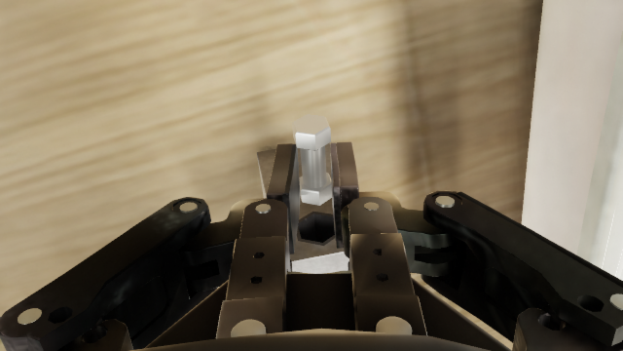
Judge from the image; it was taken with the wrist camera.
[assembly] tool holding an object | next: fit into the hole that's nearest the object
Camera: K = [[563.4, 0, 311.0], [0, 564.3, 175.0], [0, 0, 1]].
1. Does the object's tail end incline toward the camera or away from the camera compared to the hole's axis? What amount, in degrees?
Toward, 1 degree
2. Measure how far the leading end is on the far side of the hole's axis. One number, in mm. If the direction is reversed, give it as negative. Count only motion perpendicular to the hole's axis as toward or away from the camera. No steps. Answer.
6.7
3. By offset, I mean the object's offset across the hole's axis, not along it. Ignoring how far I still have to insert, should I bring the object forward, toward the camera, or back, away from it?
I should bring it forward.
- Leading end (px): (316, 194)
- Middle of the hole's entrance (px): (318, 227)
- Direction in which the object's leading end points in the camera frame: [0.06, 0.77, 0.63]
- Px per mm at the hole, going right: 2.7
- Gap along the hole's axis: 10.2 mm
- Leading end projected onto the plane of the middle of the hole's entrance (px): (317, 215)
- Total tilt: 1 degree
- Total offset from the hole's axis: 6.7 mm
